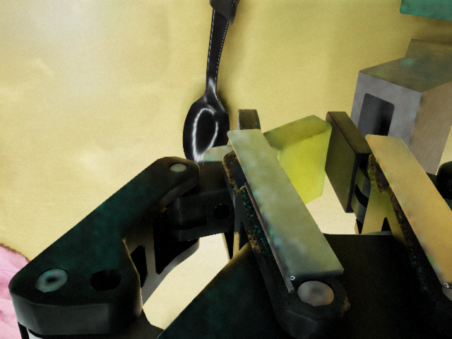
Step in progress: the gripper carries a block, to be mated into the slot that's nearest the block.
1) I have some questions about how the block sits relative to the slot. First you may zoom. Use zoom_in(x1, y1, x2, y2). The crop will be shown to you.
zoom_in(220, 70, 410, 260)
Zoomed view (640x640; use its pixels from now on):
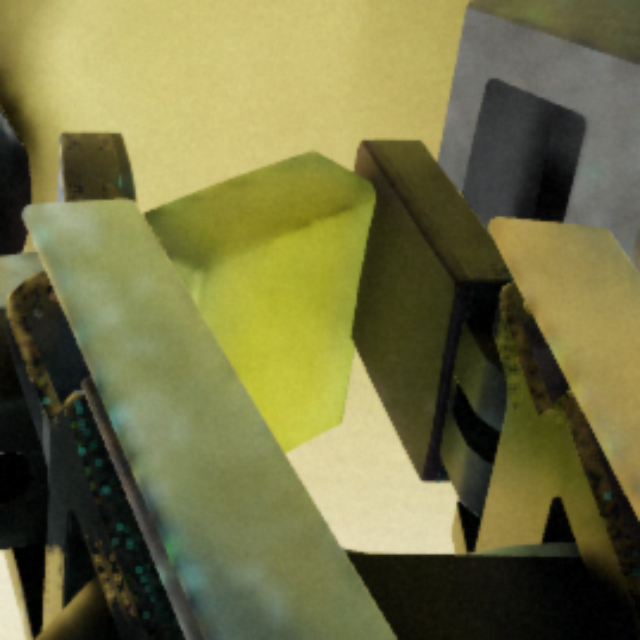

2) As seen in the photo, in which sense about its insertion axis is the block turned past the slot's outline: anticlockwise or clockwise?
clockwise

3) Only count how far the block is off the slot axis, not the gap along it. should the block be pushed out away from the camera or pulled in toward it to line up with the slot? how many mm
pulled in toward the camera, 6.2 mm

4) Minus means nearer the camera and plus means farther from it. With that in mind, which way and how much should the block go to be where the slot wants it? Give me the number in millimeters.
-6.2 mm

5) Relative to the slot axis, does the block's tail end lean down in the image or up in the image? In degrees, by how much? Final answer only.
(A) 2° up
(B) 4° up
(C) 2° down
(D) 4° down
C

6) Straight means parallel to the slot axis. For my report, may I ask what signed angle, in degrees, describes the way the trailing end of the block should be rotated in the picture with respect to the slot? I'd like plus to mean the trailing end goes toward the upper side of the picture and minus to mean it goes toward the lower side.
+2°

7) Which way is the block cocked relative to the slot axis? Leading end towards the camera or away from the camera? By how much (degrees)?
1° towards

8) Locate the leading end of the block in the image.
x=330, y=287

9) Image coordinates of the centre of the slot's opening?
x=506, y=229

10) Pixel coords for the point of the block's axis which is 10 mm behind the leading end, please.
x=270, y=316

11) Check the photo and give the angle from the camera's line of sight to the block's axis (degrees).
47

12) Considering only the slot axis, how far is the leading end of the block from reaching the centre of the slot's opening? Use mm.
24.5 mm

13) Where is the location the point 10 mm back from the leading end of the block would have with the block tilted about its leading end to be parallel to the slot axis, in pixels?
x=270, y=313

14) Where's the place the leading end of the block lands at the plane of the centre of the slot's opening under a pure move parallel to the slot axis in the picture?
x=462, y=230
